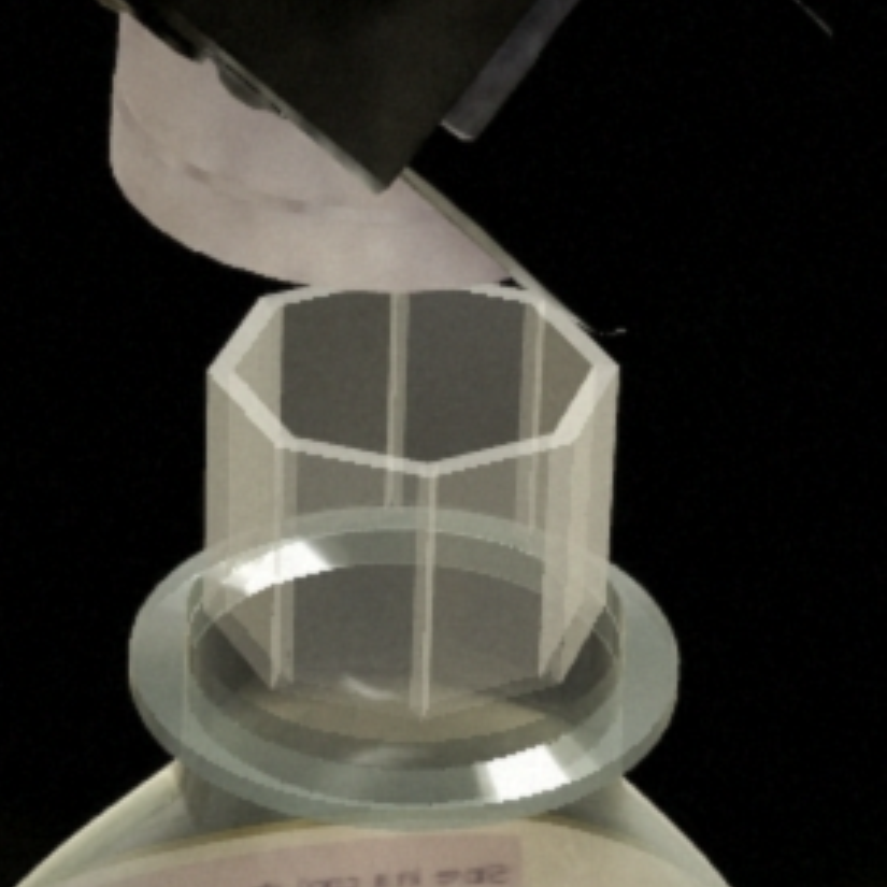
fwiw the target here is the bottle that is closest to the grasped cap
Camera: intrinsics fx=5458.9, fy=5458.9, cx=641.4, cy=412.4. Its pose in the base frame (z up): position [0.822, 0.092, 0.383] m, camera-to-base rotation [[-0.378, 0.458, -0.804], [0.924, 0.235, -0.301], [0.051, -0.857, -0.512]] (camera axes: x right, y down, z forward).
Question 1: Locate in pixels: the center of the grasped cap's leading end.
[367, 166]

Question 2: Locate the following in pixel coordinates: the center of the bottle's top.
[414, 367]

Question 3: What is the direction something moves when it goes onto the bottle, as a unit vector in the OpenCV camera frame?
[-0.05, 0.86, 0.51]

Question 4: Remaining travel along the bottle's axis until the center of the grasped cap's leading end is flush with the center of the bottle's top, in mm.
13.6 mm

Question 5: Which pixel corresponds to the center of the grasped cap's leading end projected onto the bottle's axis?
[421, 161]

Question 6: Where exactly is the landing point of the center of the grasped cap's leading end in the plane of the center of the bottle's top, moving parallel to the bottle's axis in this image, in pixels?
[361, 373]

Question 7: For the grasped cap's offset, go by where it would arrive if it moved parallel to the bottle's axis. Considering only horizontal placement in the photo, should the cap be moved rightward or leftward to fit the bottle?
It should be moved rightward.

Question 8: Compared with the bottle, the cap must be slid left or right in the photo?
Right

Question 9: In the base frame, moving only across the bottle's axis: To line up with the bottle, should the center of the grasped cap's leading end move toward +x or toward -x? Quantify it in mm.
2.0 mm -x

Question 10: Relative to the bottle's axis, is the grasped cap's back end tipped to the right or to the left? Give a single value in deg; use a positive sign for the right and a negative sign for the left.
2

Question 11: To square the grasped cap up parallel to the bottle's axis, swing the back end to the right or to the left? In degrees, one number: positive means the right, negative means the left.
-2

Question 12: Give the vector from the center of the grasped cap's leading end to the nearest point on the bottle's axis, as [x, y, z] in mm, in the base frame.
[-2.0, 2.5, 0.0]

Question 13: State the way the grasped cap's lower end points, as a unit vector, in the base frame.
[0.01, -0.03, -1.00]

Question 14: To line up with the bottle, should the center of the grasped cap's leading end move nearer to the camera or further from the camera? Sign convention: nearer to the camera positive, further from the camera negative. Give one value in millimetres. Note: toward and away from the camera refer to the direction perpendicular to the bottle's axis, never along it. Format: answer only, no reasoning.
-0.9

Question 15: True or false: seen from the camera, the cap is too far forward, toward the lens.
True
